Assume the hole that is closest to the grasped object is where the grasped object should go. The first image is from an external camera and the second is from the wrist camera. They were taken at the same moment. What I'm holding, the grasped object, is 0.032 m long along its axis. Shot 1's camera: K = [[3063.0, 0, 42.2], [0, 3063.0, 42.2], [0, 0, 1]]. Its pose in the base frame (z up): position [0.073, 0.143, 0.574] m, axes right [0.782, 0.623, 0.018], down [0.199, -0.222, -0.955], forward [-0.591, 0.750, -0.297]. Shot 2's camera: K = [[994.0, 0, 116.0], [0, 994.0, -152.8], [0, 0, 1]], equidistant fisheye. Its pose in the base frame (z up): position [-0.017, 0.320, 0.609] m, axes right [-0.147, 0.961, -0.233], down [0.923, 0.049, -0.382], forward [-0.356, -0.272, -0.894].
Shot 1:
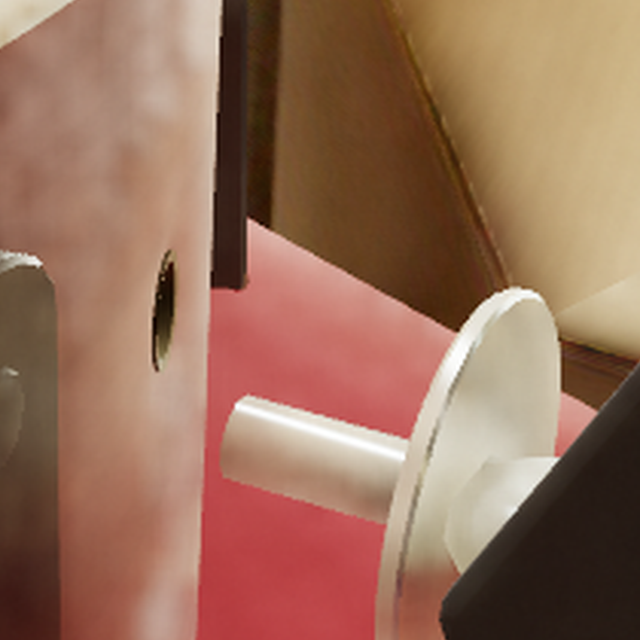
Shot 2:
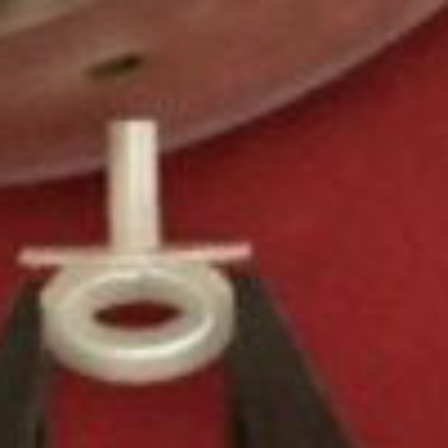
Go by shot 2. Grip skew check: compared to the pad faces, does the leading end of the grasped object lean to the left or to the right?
left
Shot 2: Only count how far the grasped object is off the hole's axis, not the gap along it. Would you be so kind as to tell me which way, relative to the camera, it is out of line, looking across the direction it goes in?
Away from the camera
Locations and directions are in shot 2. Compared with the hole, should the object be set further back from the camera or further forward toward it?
Further forward
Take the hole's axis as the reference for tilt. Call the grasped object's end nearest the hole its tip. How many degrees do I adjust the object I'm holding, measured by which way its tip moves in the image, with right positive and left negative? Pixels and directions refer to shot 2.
-16°
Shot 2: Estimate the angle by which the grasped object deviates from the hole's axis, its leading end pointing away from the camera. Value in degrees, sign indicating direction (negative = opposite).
-5
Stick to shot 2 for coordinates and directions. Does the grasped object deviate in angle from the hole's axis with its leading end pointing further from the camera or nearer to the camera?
nearer
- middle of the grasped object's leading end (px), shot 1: (238, 437)
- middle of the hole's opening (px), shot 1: (168, 311)
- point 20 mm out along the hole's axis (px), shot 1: (482, 343)
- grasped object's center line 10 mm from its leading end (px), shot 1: (383, 478)
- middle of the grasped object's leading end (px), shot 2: (131, 122)
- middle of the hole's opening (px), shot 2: (116, 69)
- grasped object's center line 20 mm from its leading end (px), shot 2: (136, 287)
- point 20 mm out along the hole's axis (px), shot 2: (170, 235)
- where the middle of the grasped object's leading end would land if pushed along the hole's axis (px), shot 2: (118, 84)
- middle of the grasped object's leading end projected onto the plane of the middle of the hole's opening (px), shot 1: (160, 429)
